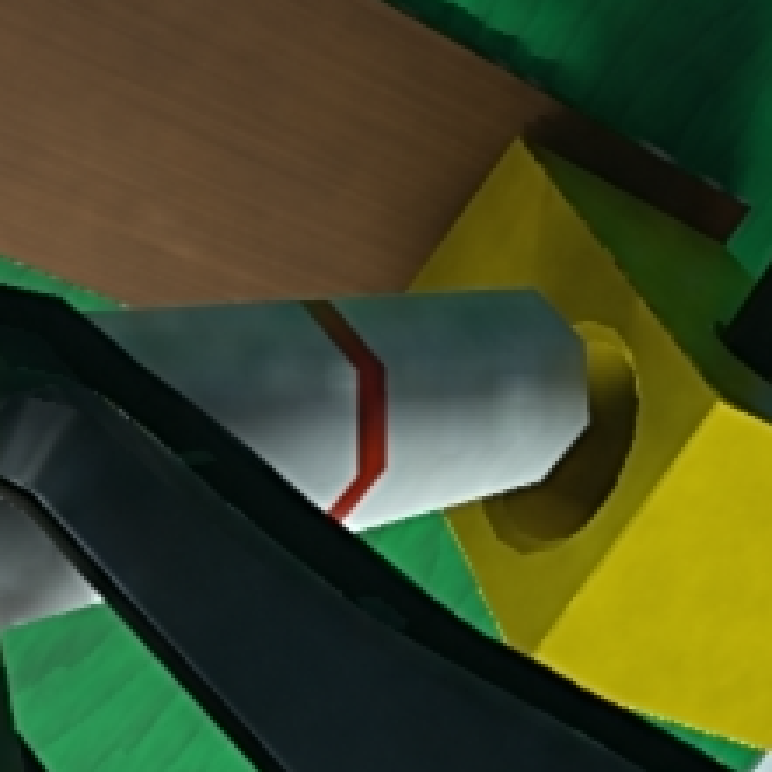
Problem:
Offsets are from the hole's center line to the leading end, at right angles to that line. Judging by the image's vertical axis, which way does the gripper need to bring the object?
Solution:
Down
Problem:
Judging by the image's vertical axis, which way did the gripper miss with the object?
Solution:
Up
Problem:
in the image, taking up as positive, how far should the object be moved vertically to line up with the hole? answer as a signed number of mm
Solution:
-3.0 mm
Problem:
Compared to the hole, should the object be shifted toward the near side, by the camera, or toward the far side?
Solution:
Toward the near side, 0.9 mm.
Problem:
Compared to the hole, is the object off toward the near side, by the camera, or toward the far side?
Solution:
Toward the far side, 0.9 mm.
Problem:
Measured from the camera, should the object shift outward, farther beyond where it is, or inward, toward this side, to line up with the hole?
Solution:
Inward
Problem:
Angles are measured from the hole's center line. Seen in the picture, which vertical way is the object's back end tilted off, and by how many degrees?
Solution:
Down, 15°
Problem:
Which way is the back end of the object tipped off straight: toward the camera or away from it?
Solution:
The back end is tipped toward the camera.
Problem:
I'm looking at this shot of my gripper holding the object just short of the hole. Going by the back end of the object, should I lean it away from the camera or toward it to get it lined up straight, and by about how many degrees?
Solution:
Away from the camera, 29°
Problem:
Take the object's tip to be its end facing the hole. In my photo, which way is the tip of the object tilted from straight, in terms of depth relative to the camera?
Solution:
Away from the camera
